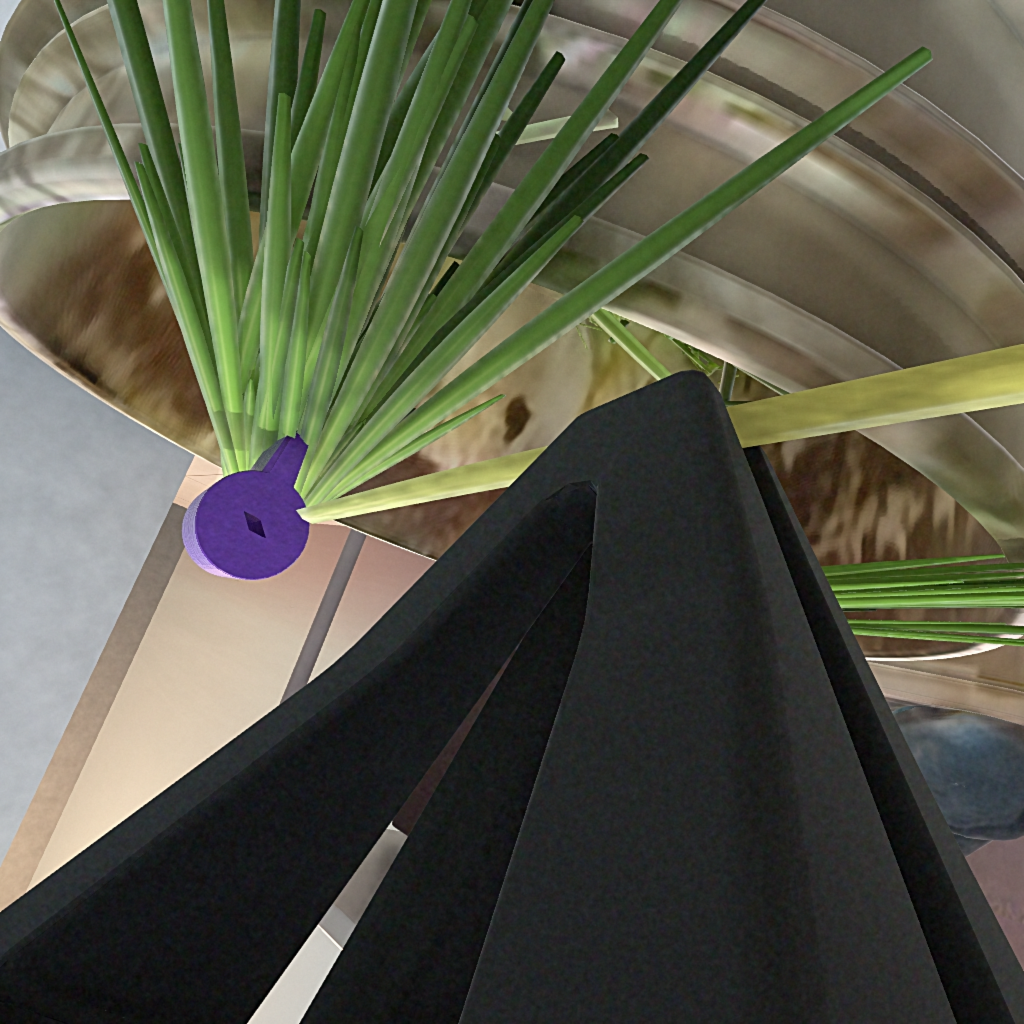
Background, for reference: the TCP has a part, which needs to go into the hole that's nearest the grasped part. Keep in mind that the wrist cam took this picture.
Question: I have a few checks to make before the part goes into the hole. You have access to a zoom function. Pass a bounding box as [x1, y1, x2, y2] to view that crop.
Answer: [190, 400, 400, 610]
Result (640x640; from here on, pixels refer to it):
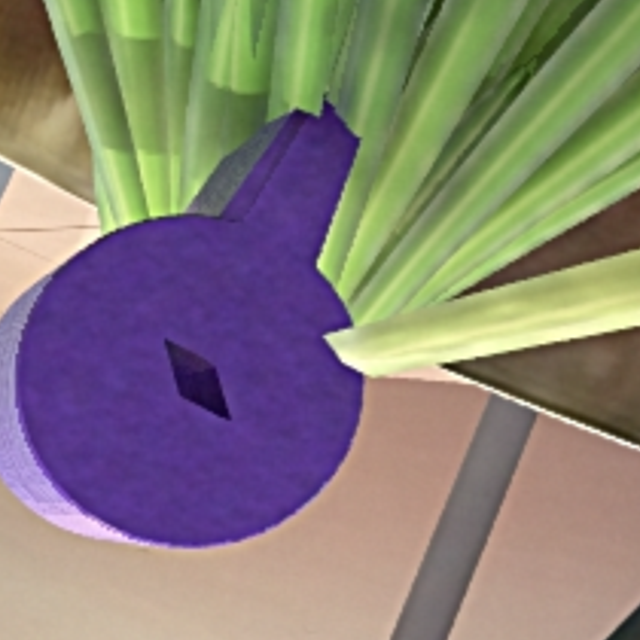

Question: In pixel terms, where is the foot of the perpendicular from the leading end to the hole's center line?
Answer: (290, 356)

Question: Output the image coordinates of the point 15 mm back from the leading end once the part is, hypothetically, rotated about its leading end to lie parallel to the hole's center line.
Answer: (405, 342)

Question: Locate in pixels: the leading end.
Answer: (342, 357)

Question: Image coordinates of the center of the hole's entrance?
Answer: (197, 380)

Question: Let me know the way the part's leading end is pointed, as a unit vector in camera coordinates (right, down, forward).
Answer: [-0.63, 0.08, 0.77]

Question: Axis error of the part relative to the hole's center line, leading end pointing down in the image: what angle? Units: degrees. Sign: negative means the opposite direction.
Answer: +1

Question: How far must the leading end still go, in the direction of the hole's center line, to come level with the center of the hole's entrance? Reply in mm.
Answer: Can't tell exactly when looking along the axis: about 27 to 45 mm. A look from the side would settle it.

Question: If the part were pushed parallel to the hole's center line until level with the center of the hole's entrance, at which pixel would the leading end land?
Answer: (241, 381)
